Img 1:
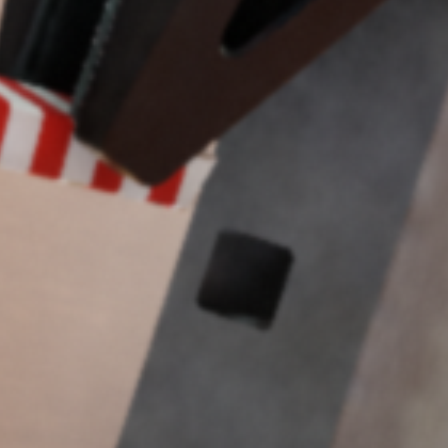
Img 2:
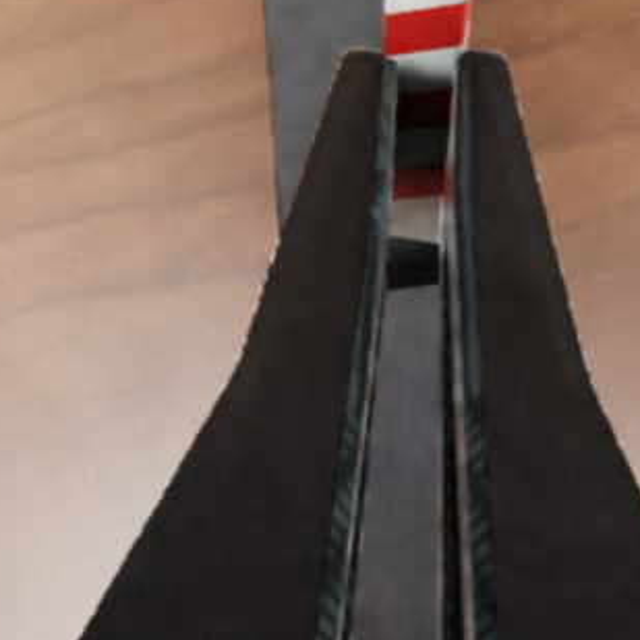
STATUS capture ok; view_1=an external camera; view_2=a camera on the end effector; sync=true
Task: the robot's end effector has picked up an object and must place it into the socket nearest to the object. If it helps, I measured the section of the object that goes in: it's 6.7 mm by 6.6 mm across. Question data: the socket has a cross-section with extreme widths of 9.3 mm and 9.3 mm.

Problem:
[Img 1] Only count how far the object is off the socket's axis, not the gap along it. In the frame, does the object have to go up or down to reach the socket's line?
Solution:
It has to go down in the frame.
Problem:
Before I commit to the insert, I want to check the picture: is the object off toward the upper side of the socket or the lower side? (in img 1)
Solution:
It's off toward the upper side in the picture.
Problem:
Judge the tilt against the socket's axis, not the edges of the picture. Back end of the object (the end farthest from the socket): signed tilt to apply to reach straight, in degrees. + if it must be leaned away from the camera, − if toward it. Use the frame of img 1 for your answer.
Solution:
-6°
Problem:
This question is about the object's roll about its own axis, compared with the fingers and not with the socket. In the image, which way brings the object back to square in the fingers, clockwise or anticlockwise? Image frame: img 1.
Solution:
anticlockwise
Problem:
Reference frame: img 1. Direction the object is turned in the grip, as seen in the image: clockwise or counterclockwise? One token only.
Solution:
clockwise
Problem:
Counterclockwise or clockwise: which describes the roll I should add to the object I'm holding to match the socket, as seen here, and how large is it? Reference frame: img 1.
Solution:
Counterclockwise, 16°.
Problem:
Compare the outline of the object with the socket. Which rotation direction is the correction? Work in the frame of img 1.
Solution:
Counterclockwise
